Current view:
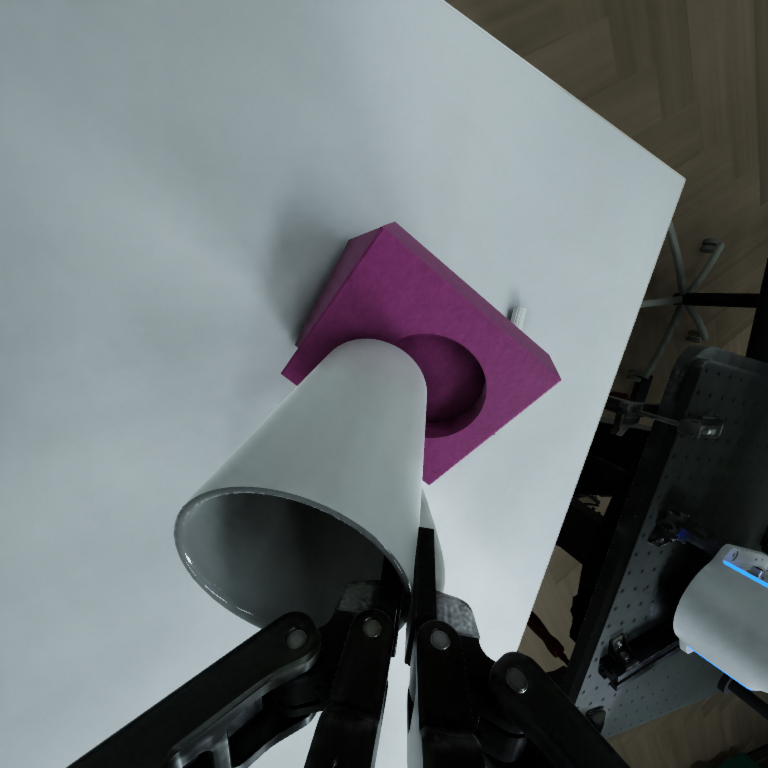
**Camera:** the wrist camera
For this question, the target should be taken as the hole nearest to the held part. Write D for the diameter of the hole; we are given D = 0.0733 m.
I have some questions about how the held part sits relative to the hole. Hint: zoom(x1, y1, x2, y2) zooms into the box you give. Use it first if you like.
zoom(200, 240, 640, 680)
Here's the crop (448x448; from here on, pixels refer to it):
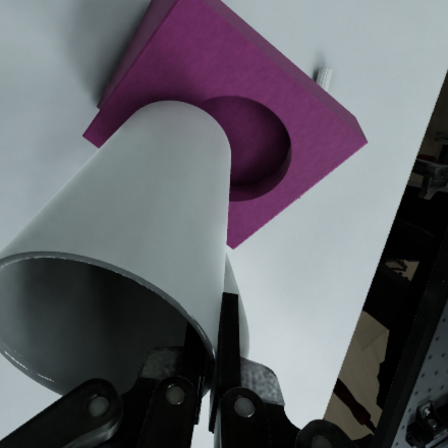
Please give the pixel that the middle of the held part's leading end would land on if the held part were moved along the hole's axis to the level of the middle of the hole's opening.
(176, 148)
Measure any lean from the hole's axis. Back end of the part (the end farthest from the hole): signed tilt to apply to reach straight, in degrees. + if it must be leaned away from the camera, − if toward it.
-2°
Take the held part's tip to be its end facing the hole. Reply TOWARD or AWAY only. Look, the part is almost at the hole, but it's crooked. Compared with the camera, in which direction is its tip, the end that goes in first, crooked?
TOWARD
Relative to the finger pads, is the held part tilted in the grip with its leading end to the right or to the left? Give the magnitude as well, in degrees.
4 degrees right
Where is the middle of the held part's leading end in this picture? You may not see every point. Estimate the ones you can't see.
(175, 152)
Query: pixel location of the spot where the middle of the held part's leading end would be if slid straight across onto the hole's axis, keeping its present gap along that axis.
(229, 155)
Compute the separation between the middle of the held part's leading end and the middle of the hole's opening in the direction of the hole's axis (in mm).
4.5
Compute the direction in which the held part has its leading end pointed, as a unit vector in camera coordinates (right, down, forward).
[0.20, -0.49, 0.85]
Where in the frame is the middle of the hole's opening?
(230, 152)
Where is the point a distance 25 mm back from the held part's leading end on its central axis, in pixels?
(165, 174)
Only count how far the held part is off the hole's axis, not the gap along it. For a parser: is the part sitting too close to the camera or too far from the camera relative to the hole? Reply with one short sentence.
It is too far from the camera.
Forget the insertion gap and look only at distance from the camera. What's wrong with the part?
Too far from the camera.
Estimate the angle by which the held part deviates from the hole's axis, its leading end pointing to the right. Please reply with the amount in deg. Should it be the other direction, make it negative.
-1
